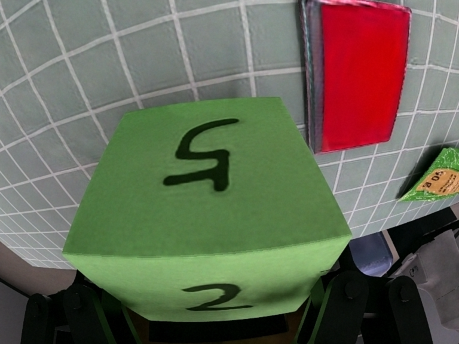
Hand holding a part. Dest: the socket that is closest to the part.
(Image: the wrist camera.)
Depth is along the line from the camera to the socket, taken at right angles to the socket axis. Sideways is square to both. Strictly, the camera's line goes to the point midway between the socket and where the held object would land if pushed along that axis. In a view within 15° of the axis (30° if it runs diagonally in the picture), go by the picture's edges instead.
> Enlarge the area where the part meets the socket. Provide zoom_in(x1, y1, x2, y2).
zoom_in(100, 74, 370, 344)
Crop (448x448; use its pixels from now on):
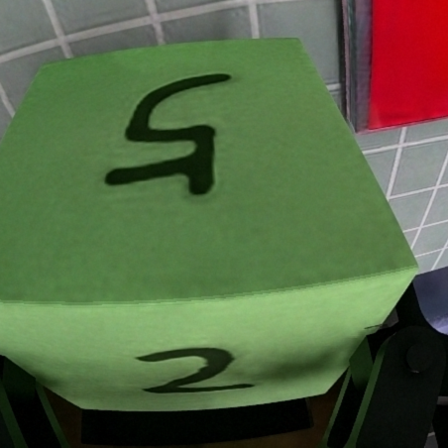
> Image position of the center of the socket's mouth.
(186, 337)
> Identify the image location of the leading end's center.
(196, 302)
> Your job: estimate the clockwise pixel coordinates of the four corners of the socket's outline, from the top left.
(95, 258), (276, 234), (314, 429), (80, 443)
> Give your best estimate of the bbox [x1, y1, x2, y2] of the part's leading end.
[81, 210, 326, 409]
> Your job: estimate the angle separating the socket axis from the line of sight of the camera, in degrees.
23°
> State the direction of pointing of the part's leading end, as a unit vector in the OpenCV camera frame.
[0.05, 0.73, 0.68]
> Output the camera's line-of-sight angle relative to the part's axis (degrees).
27°
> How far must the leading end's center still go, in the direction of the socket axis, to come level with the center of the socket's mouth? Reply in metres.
0.0085 m
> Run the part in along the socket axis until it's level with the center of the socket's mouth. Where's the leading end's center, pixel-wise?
(201, 312)
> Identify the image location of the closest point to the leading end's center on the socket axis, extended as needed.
(180, 328)
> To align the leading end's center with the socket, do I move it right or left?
Left
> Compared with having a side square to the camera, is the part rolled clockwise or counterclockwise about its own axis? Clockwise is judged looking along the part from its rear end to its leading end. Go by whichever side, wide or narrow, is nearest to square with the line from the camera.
Clockwise
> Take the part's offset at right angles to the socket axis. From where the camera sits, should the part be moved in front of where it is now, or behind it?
in front
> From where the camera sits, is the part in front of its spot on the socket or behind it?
behind
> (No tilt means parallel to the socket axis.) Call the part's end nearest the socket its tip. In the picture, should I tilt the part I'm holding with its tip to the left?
No
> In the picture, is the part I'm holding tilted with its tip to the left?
Yes
